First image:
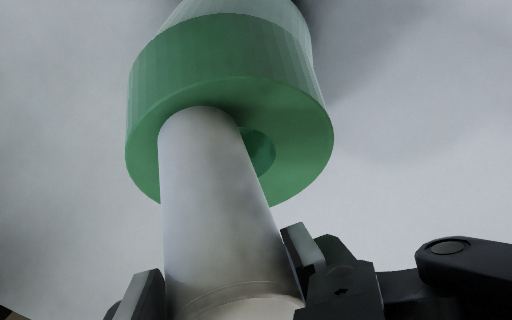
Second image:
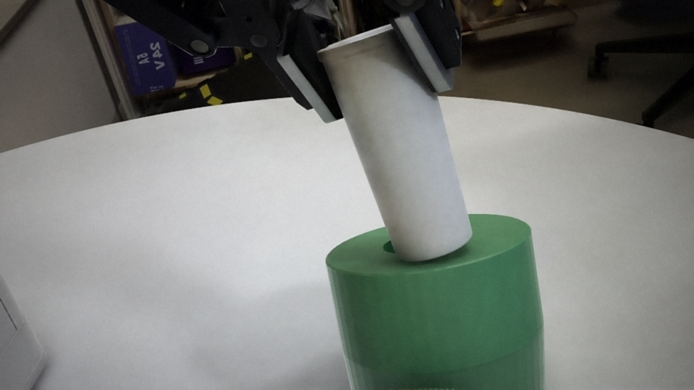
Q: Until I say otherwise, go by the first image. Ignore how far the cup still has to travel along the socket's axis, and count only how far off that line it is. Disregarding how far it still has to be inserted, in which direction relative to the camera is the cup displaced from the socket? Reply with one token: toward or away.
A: toward

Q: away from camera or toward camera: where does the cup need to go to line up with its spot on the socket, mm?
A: away from camera, 16 mm

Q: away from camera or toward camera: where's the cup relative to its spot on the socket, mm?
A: toward camera, 16 mm

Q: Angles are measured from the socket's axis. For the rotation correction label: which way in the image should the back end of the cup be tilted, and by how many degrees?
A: Left, 5°

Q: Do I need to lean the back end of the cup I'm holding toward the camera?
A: No.

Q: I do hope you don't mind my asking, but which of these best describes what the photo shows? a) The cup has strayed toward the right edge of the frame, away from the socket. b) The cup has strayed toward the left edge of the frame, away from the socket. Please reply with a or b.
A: b
